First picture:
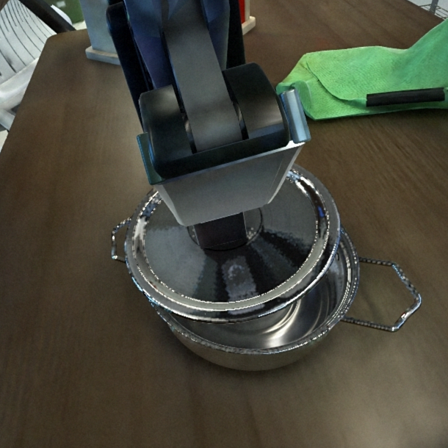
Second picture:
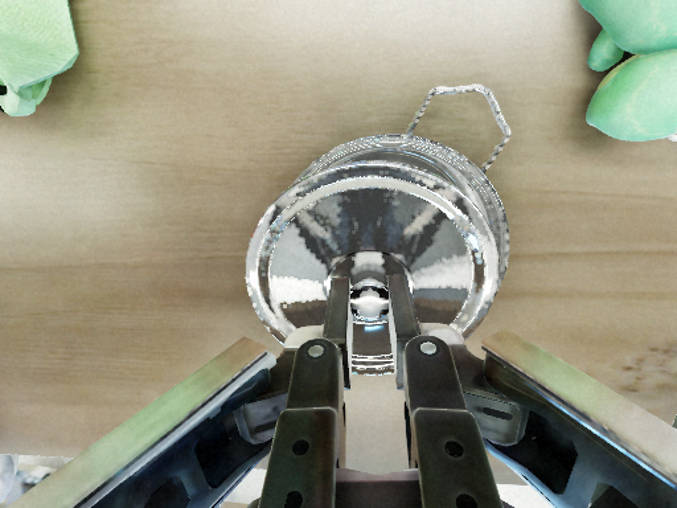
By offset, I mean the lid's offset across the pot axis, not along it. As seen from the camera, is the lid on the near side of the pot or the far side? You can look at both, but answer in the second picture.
far

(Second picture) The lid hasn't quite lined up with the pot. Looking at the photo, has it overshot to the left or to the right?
It has overshot to the left.

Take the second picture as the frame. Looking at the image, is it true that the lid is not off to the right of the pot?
Yes

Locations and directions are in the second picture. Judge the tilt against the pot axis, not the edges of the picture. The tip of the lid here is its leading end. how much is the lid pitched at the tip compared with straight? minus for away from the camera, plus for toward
+8°

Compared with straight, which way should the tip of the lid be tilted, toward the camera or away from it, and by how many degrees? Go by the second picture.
Away from the camera, 8°

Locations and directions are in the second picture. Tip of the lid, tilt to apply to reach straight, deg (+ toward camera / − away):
-8°
